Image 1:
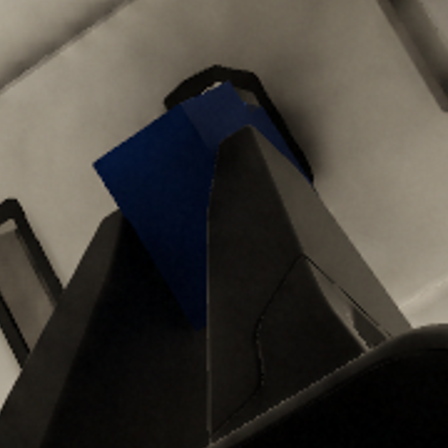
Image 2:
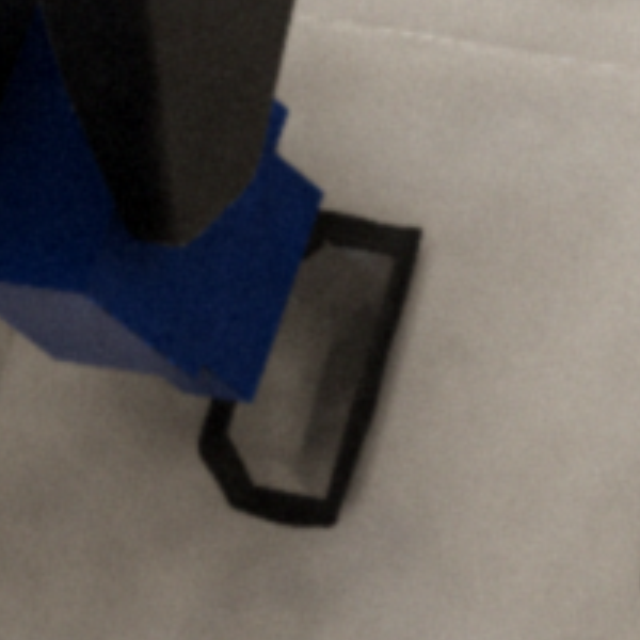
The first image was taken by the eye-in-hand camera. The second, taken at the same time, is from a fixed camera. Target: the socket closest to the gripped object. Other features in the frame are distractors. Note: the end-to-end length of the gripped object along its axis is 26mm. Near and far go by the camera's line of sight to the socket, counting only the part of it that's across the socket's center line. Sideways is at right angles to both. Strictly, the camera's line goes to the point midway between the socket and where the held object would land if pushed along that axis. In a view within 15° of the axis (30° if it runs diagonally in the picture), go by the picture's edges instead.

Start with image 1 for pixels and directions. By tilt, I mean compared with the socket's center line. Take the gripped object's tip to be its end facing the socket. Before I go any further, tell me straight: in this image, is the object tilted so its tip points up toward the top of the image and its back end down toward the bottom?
Yes
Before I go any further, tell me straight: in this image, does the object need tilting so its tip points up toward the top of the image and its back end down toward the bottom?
No
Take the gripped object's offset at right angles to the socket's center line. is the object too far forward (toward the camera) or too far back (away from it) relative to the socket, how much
too far forward, 4.3 mm
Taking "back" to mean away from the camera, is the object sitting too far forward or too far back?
too far forward
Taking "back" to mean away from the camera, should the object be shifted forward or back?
back
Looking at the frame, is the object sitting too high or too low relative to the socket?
Too low
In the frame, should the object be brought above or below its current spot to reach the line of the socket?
Above
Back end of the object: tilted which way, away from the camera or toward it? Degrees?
Toward the camera, 4°
